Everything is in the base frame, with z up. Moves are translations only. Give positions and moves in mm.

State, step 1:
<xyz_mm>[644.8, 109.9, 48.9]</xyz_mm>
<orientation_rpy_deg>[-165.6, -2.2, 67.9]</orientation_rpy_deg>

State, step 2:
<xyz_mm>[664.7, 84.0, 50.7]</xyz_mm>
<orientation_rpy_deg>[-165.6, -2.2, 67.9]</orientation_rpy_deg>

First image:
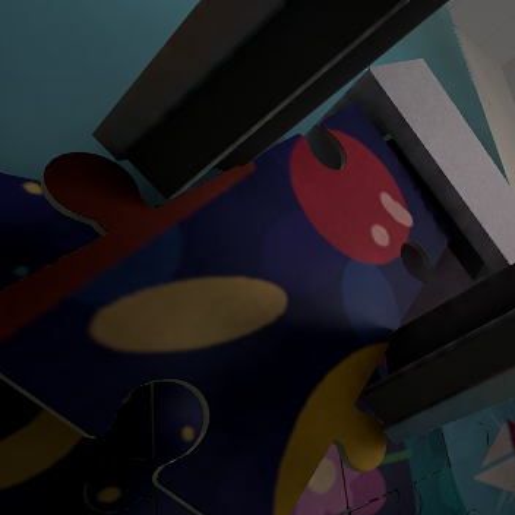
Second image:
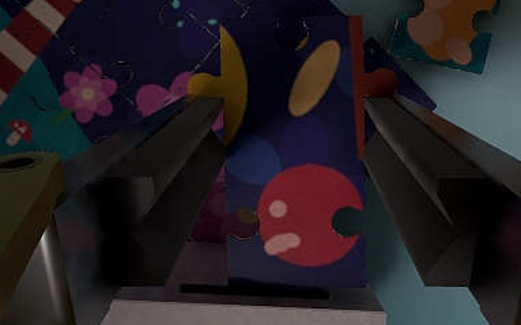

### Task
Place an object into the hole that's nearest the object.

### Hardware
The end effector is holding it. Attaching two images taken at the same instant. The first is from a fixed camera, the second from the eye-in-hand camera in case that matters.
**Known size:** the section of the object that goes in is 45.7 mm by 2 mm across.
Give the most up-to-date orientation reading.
[-165.6, -2.2, 67.9]
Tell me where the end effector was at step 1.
[644.8, 109.9, 48.9]
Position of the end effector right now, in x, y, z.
[664.7, 84.0, 50.7]
